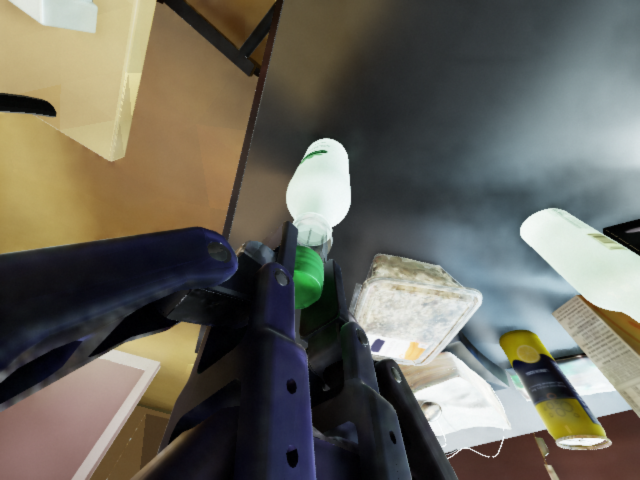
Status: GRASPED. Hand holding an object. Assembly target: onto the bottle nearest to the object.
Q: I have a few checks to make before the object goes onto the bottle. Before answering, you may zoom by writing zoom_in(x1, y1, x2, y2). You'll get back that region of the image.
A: zoom_in(250, 230, 350, 330)
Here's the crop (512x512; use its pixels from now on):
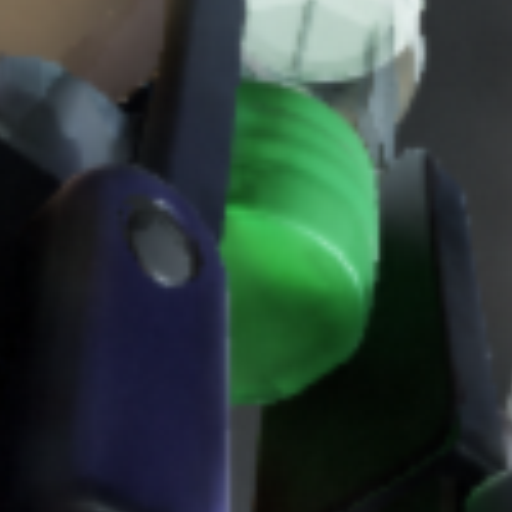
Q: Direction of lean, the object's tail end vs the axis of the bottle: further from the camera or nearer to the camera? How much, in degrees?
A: 3.1 deg nearer
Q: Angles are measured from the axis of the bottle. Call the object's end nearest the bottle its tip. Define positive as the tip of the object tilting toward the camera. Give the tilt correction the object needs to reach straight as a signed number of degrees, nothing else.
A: 3.1
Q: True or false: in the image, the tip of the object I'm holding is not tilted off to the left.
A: False
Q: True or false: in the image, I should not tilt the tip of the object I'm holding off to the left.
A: True
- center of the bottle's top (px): (285, 153)
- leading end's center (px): (242, 179)
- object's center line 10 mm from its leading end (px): (231, 252)
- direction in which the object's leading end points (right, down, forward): [0.01, -0.56, 0.83]
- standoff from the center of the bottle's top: 4.1 mm
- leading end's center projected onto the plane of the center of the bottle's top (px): (249, 150)
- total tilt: 5.1 deg
